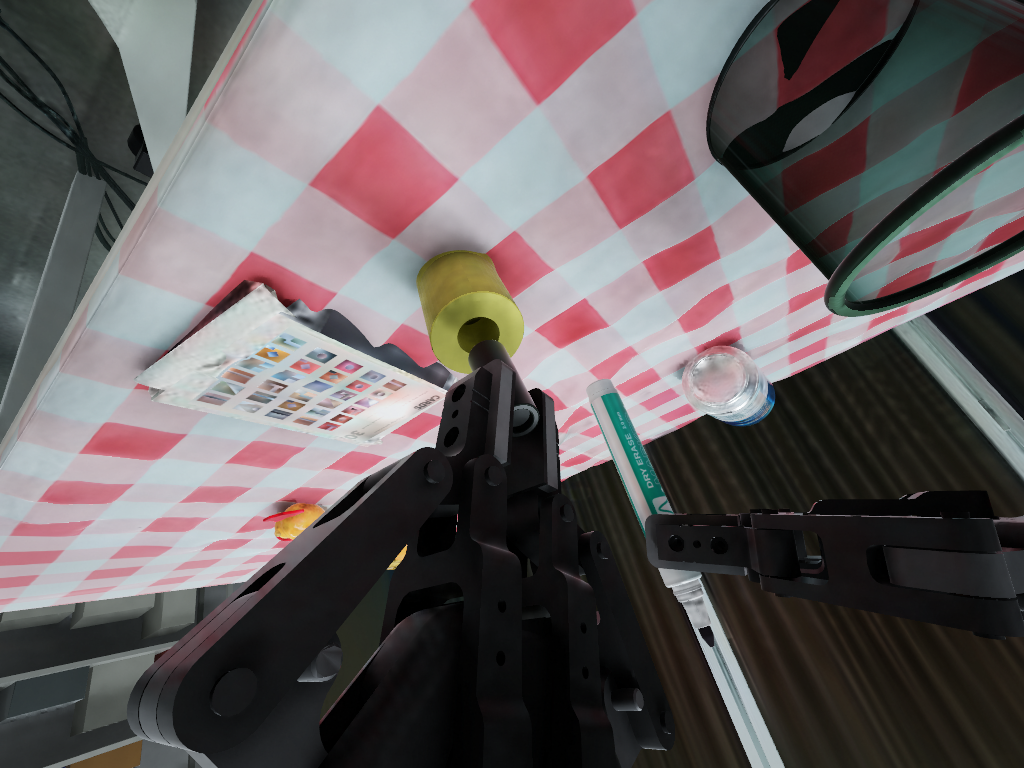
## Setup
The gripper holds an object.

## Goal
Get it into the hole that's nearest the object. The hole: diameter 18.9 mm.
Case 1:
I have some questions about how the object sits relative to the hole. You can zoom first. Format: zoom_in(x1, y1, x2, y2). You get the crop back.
zoom_in(400, 270, 620, 490)
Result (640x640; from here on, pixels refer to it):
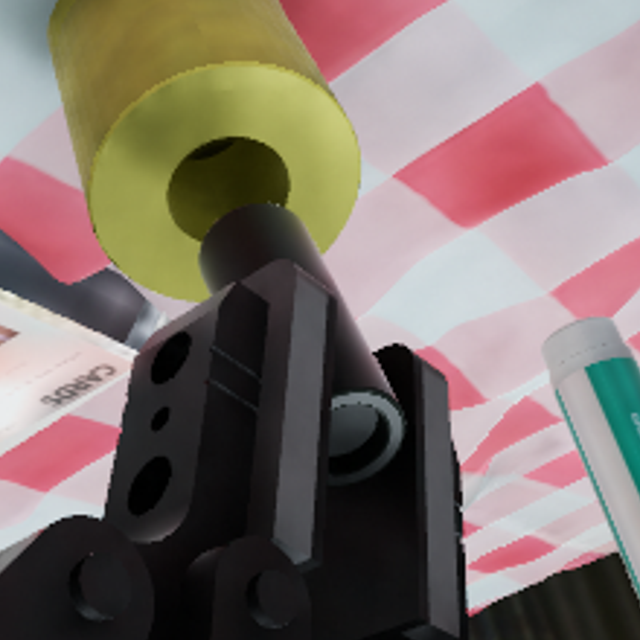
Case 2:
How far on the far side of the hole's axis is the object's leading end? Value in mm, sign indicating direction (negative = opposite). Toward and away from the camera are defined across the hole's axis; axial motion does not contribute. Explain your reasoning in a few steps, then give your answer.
Leading end at (254, 253), hole at (229, 192)
Gap along the axis ≈ 17.2 mm
Pushed straight in, it lands at (228, 190)
Its miss has a component of 2.4 px toward the camera
Scale that way ≈ 5.56 px/mm
Offset = 2.4 / 5.56 = 0.4 mm
So: -0.4
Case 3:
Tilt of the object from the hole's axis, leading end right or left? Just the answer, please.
left
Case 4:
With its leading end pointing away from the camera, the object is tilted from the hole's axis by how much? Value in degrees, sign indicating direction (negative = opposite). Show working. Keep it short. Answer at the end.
If it were straight, the object would be seen about 37° from end-on
It's seen about 32° from end-on
Its back end leans 37 - 32 = 5° toward the camera, so its leading end points away from the camera
So: +5
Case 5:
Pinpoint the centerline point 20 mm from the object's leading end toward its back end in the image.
(292, 329)
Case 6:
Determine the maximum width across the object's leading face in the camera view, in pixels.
116
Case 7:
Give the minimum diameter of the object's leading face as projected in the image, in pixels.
98
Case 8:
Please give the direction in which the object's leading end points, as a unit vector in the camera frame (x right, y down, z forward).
[-0.29, -0.53, 0.80]
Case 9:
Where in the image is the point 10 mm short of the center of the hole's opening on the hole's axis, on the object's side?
(244, 228)
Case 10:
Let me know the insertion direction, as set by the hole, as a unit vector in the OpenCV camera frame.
[-0.27, -0.61, 0.75]
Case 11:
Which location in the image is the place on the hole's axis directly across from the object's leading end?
(255, 256)
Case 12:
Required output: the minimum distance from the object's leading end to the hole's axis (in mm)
0.4
